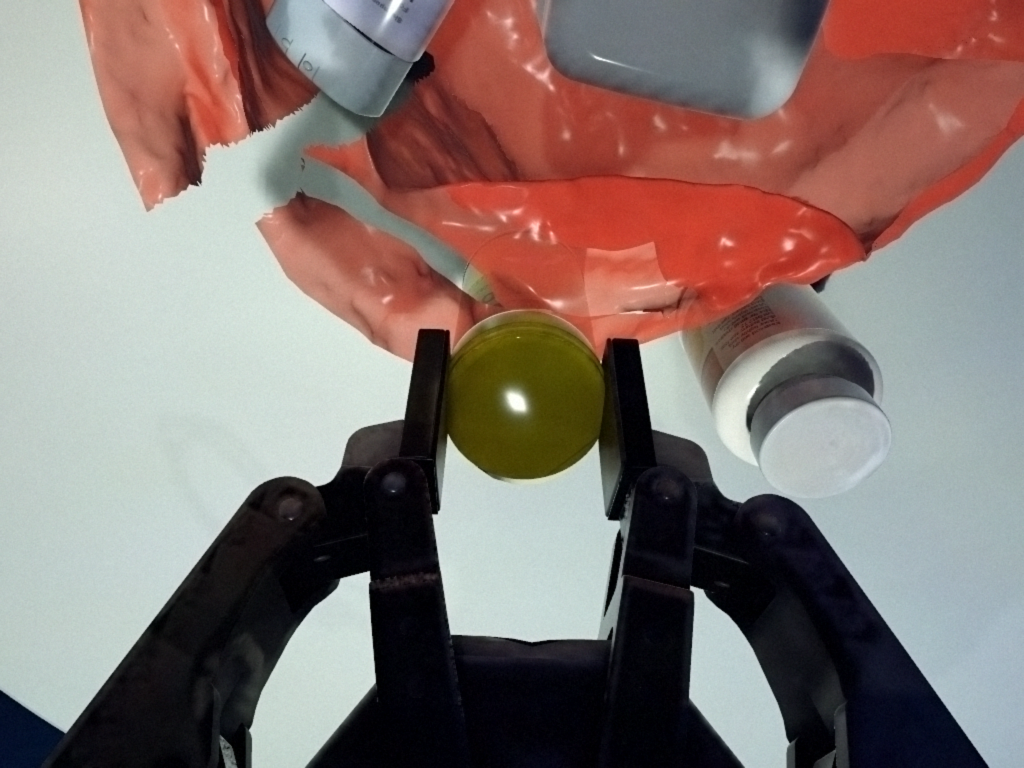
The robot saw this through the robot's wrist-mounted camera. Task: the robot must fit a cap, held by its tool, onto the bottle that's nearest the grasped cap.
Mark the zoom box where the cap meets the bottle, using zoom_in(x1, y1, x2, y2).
zoom_in(250, 60, 770, 580)
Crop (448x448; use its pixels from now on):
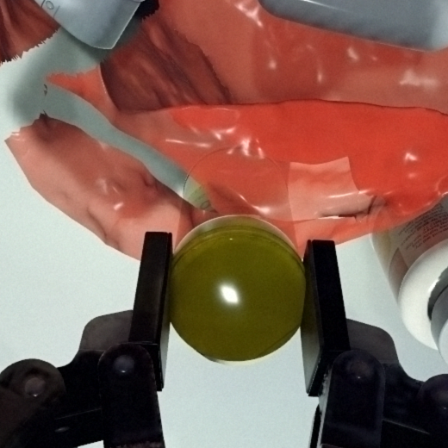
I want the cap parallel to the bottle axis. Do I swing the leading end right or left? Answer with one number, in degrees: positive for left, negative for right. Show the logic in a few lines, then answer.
Leading end at (235, 279)
10 mm back along its center line: (236, 294)
If it were straight, that would be at (235, 298)
The difference has a component of 0.9 px right
At about 3.57 px/mm, that's 0.9 / 3.57 = 0.3 mm
Its rear end leans asin(0.3 / 10) = 2° that way, so its leading end points left
Answer: -2
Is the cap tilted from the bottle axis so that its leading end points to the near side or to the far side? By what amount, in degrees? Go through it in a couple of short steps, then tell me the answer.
Leading end at (235, 279)
10 mm back along its center line: (236, 294)
If it were straight, that would be at (235, 298)
The difference has a component of 4.0 px to the near side
At about 2.95 px/mm, that's 4.0 / 2.95 = 1.4 mm
Its rear end leans asin(1.4 / 10) = 8° that way, so its leading end points to the far side
Answer: 8 deg to the far side
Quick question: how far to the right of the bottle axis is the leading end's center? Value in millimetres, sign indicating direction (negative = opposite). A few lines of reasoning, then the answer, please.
Leading end at (235, 279), bottle at (237, 324)
Gap along the axis ≈ 9.4 mm
Pushed straight on, it lands at (235, 262)
Its miss has a component of 1.1 px left
Scale that way ≈ 3.13 px/mm
Offset = 1.1 / 3.13 = 0.4 mm
Answer: -0.4
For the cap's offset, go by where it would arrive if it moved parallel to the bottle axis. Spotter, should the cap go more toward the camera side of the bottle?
No
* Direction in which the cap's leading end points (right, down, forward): [-0.01, -0.42, 0.91]
